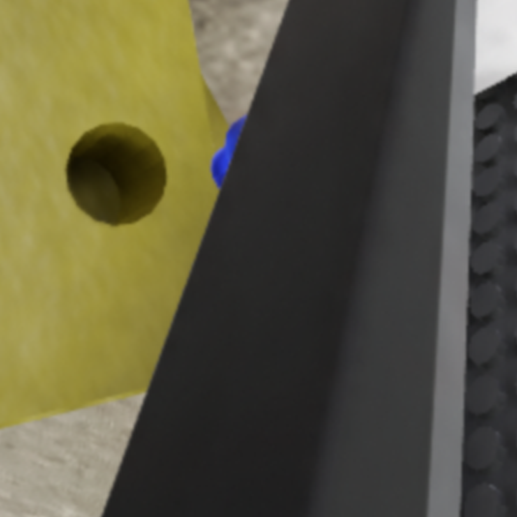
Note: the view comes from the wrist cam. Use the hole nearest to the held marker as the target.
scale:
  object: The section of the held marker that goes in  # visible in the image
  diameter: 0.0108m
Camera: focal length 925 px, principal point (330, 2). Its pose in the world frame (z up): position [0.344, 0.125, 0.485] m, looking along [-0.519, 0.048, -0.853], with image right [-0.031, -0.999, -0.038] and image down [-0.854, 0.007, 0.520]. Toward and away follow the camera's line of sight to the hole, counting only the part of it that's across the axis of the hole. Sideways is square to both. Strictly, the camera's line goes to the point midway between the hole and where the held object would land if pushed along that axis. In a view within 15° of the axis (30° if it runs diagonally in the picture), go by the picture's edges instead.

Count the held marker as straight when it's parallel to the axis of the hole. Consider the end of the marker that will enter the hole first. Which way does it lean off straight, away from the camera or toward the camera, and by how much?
Toward the camera, 18°
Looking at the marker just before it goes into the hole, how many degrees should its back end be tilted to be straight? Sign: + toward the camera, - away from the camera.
+18°
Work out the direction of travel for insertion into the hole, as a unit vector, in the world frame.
[-0.70, 0.54, -0.46]
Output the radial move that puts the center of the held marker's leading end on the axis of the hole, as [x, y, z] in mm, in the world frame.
[5.6, 7.2, -0.2]
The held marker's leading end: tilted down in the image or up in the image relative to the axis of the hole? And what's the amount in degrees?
0 degrees
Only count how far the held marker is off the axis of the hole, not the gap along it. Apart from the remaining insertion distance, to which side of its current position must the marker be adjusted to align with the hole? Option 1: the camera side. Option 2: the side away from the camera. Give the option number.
1
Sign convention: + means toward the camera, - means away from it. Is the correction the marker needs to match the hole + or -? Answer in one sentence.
The correction is +.
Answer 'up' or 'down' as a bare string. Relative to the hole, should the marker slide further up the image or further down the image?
up
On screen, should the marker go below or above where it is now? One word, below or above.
above
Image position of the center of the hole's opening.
(117, 173)
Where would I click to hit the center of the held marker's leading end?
(231, 173)
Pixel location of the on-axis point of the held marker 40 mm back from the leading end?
(481, 28)
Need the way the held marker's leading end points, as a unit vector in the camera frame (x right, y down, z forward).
[-0.68, 0.47, 0.56]
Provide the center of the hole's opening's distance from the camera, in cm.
13.4 cm
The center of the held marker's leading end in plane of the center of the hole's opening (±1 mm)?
No
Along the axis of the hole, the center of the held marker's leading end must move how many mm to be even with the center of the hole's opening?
19.6 mm
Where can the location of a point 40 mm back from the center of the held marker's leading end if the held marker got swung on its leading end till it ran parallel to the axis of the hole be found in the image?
(416, 75)
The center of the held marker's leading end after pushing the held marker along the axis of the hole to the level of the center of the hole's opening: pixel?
(173, 204)
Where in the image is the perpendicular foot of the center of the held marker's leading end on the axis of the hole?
(169, 137)
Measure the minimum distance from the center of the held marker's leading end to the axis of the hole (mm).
9.1 mm
